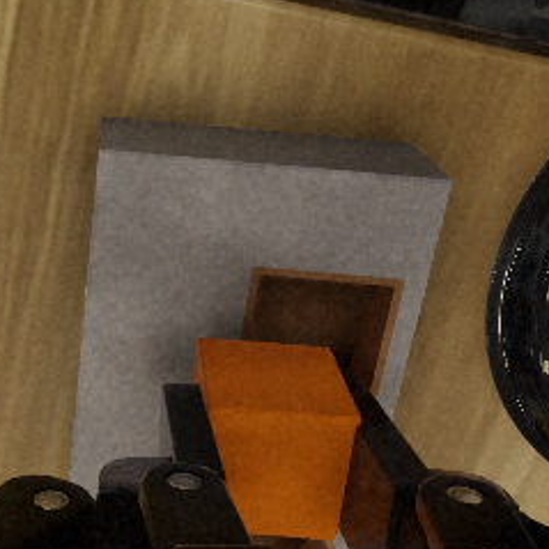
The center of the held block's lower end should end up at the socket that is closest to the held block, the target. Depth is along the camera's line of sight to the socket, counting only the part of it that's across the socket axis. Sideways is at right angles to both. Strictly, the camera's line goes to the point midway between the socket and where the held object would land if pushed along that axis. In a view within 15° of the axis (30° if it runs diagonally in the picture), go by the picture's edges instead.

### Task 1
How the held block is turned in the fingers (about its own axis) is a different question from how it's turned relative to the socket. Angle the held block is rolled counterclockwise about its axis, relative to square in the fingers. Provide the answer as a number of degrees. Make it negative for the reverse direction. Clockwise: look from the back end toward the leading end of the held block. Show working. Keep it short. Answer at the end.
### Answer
Across its leading end, its midline runs from [190, 394] to [319, 403]
Square in the fingers, that would run from [190, 395] to [319, 402]
So it's rolled about 2° clockwise
=> -2

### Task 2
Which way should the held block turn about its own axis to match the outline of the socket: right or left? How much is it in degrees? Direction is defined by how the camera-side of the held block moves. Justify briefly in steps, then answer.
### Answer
Across its leading end, its midline runs from [190, 394] to [319, 403]
Matched to the socket, that would run from [190, 393] to [319, 404]
So it's rolled about 1° left
=> 1 degree right

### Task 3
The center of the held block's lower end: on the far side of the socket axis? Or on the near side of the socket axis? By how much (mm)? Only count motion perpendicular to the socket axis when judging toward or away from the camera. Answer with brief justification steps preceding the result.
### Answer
Leading end at [254, 398], socket at [315, 341]
Gap along the axis ≈ 9.7 mm
Pushed straight in, it lands at [248, 374]
Its miss has a component of 12.5 px to the far side
Scale that way ≈ 4.18 px/mm
Offset = 12.5 / 4.18 = 3.0 mm
=> 3.0 mm to the far side

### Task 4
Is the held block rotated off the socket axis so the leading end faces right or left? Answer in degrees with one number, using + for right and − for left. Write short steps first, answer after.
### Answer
Leading end at [254, 398]
20 mm back along its center line: [269, 456]
If it were straight, that would be at [269, 457]
The difference has a component of 0.1 px right
At about 5.58 px/mm, that's 0.1 / 5.58 = 0.0 mm
Its back end leans asin(0.0 / 20) = 0° that way
=> 0

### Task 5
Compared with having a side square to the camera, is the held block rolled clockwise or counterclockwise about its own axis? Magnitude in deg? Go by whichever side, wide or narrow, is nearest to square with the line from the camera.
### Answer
20 degrees clockwise

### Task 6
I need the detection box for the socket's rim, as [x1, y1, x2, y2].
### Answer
[239, 274, 395, 404]

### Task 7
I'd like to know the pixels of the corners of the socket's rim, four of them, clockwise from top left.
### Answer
[260, 274], [395, 286], [367, 404], [239, 392]

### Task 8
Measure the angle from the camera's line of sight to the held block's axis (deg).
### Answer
32

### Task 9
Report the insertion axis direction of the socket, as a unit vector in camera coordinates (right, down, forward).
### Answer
[0.04, -0.39, 0.92]
